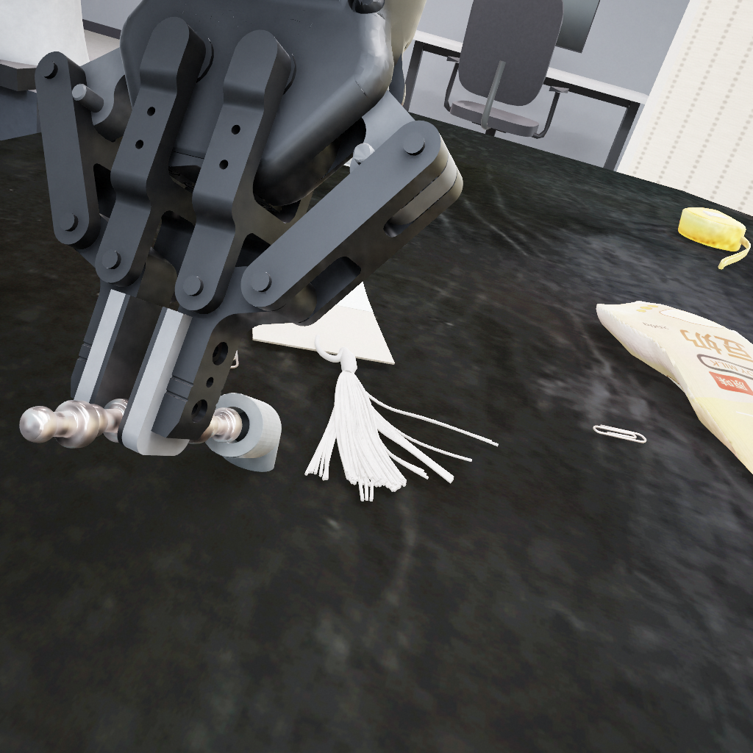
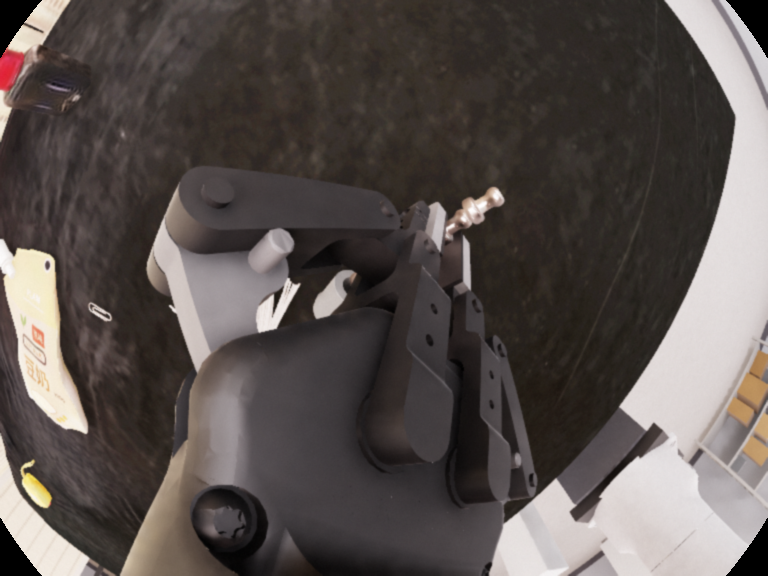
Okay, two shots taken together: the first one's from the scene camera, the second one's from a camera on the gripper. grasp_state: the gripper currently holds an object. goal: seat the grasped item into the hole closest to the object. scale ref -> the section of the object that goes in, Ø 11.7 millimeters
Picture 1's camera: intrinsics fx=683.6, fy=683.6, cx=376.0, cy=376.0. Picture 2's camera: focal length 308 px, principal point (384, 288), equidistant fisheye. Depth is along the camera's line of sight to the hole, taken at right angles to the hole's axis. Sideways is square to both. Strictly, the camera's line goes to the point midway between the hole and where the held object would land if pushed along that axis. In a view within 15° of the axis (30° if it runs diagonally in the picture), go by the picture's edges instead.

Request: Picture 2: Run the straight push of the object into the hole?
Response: Not yet. Tilt the object's tail end 11.5° left and 11.4° toward the camera, pivoting on its leading end. Then push it straight in.
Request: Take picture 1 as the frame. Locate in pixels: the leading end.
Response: (228, 425)
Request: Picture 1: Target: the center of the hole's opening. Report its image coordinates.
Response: (231, 424)
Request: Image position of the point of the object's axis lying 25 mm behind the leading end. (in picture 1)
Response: (183, 425)
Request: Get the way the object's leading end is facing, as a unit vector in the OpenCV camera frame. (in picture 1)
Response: [0.35, 0.06, 0.94]
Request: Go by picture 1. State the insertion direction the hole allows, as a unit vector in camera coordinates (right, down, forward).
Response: [0.08, 0.13, 0.99]
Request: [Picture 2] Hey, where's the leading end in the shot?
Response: (356, 285)
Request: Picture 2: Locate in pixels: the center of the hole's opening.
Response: (353, 287)
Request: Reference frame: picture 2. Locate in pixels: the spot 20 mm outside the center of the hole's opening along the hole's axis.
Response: (374, 265)
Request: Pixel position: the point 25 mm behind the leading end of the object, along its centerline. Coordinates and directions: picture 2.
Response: (394, 260)
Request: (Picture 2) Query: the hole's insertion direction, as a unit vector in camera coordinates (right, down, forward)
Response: [-0.54, 0.51, 0.67]
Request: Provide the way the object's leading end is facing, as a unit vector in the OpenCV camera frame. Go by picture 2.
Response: [-0.75, 0.46, 0.48]
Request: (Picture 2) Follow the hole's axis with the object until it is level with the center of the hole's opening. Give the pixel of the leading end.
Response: (354, 287)
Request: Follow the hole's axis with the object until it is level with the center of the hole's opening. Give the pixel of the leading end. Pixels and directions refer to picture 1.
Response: (231, 425)
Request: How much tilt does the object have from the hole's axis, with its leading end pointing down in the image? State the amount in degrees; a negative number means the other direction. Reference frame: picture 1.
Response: -6.4
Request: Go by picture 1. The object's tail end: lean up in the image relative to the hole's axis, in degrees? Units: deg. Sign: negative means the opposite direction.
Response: -6.4
